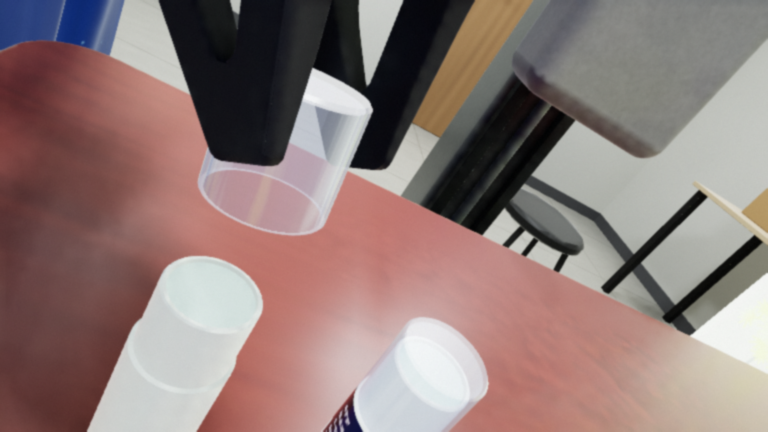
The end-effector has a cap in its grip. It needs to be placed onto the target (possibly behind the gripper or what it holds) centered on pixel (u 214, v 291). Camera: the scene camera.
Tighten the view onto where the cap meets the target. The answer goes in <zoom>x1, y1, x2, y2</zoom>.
<zoom>110, 110, 380, 380</zoom>
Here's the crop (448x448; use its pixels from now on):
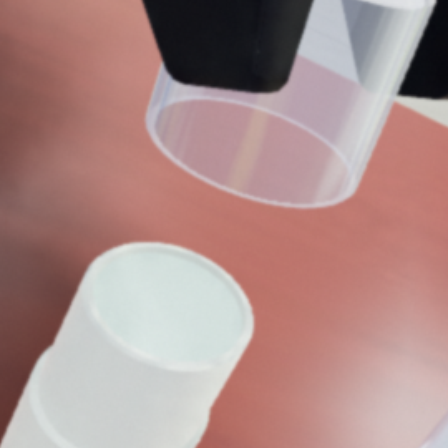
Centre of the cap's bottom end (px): (256, 148)
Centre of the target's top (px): (172, 300)
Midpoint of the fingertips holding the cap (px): (327, 95)
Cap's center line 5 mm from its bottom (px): (269, 111)
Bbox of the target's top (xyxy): [83, 240, 254, 368]
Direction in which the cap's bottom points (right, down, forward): [-0.40, 0.84, 0.37]
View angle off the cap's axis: 65 deg
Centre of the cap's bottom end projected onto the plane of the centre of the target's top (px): (175, 302)
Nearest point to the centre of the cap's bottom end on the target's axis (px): (253, 146)

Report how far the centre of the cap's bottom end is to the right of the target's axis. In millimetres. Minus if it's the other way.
+0.4

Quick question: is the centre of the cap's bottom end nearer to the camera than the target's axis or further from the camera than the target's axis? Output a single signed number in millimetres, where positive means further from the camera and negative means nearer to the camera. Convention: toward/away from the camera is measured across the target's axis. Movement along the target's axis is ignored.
-0.1

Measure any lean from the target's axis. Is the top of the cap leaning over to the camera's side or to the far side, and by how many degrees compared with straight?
To the far side, 6 degrees.

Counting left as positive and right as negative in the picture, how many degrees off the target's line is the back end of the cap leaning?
7°

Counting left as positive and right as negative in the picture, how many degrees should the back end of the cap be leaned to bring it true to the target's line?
-7°
